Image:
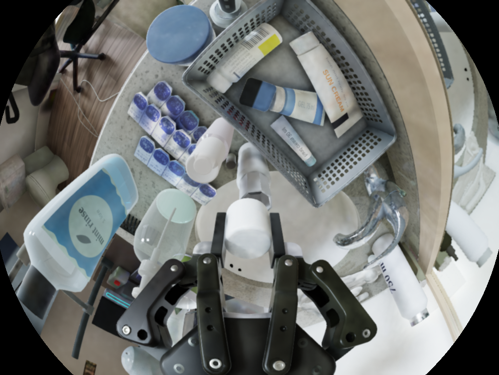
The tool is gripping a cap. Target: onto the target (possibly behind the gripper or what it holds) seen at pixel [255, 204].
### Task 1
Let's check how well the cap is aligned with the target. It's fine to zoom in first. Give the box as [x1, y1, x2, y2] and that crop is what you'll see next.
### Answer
[200, 150, 310, 260]
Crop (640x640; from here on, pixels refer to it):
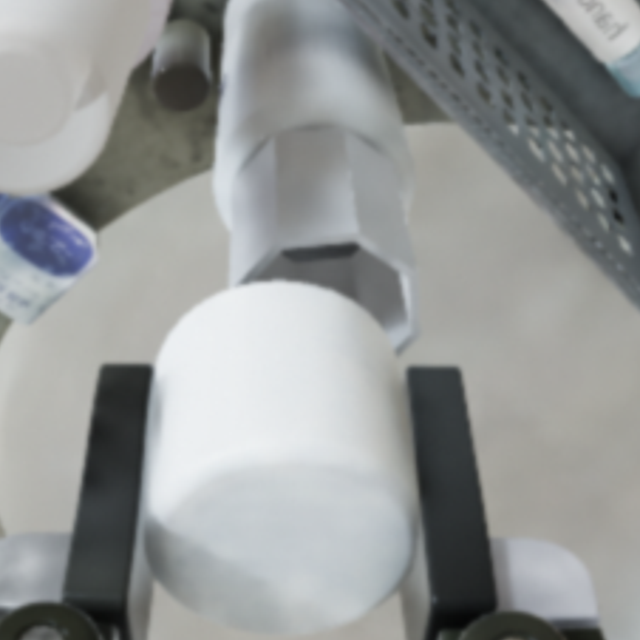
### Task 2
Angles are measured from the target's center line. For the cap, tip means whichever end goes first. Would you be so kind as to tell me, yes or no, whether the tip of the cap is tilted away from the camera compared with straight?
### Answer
Yes
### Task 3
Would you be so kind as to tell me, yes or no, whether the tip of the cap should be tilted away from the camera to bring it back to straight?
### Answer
No
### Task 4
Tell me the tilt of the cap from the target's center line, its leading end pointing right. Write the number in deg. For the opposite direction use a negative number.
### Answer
-0.5
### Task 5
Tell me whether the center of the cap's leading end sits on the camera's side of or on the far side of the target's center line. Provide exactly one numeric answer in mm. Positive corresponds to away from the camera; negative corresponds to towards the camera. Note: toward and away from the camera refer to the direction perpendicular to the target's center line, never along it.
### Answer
5.3
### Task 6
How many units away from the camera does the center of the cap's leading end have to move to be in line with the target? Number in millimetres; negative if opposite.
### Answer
-5.3
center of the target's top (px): (326, 315)
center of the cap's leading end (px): (276, 377)
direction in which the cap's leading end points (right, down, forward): [-0.03, -0.48, 0.88]
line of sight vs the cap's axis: 37.4°
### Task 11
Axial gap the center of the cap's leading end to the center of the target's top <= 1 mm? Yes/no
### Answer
no
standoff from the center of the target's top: 6.8 mm
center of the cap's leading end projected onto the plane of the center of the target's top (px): (276, 347)
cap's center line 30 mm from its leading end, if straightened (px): (279, 540)
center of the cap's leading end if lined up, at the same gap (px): (328, 345)
